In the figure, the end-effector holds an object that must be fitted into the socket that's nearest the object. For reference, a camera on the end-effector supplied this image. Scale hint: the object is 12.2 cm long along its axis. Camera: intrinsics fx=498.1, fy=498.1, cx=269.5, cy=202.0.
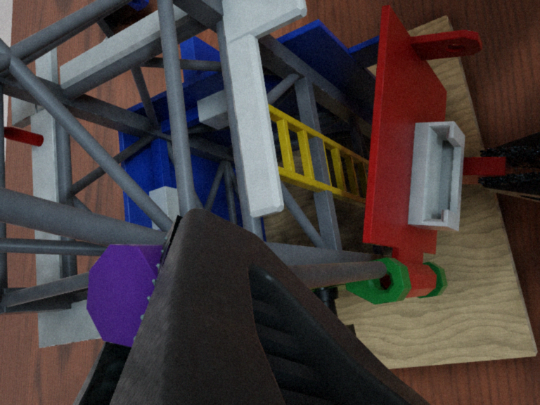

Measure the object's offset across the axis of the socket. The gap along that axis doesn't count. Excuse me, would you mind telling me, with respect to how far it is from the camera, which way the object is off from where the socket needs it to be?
Too near the camera
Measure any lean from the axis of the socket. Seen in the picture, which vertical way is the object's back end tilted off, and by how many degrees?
Down, 2.6°
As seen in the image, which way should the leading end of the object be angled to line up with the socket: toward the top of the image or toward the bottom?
bottom
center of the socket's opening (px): (380, 281)
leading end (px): (384, 269)
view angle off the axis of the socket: 18.7°
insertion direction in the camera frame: [0.52, 0.13, 0.85]
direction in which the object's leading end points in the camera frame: [0.52, 0.08, 0.85]
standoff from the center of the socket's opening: 3.0 mm
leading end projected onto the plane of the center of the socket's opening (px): (386, 269)
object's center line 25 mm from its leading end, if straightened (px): (358, 267)
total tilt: 2.6°
